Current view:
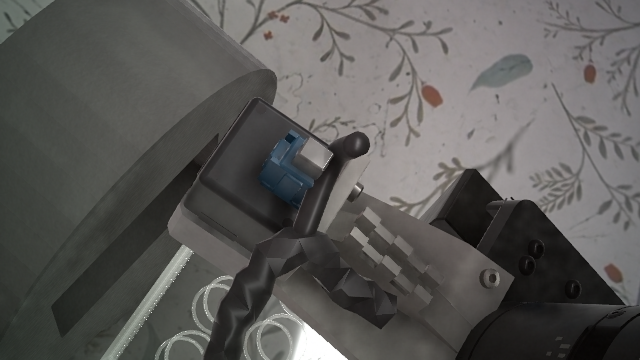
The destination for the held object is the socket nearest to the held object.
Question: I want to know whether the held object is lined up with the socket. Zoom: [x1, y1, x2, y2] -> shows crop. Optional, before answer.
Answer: [0, 10, 350, 360]
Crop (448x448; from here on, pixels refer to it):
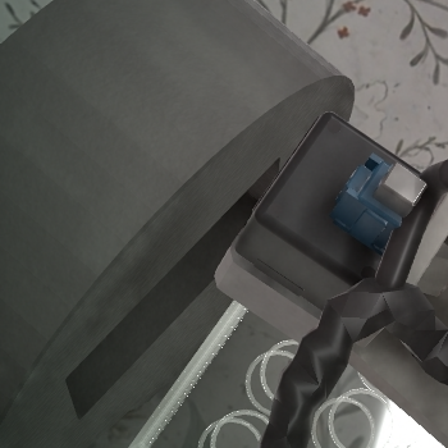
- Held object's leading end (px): [209, 335]
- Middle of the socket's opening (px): [177, 291]
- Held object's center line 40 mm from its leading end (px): [331, 422]
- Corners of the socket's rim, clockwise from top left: [280, 155], [274, 215], [78, 421], [64, 379]
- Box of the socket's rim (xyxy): [64, 155, 280, 421]
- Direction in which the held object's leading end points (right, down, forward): [-0.80, -0.59, -0.10]
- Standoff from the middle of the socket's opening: 12 mm
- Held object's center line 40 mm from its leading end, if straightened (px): [323, 433]

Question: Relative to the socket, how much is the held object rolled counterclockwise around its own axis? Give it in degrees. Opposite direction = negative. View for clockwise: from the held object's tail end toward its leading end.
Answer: -1

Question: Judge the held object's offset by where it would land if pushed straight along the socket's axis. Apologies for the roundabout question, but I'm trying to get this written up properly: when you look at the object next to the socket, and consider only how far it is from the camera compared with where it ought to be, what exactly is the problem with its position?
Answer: It's too far from the camera

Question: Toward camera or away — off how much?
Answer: 13 mm away from the camera.

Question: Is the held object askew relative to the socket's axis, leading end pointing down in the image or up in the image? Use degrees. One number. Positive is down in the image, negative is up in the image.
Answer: 5

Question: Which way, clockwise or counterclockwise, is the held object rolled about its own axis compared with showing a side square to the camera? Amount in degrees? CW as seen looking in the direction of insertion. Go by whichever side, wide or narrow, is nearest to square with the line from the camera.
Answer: Clockwise, 12°

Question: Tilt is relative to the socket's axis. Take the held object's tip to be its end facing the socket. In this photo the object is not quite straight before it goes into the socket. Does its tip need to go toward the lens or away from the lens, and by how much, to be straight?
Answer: Away from the lens, 13°
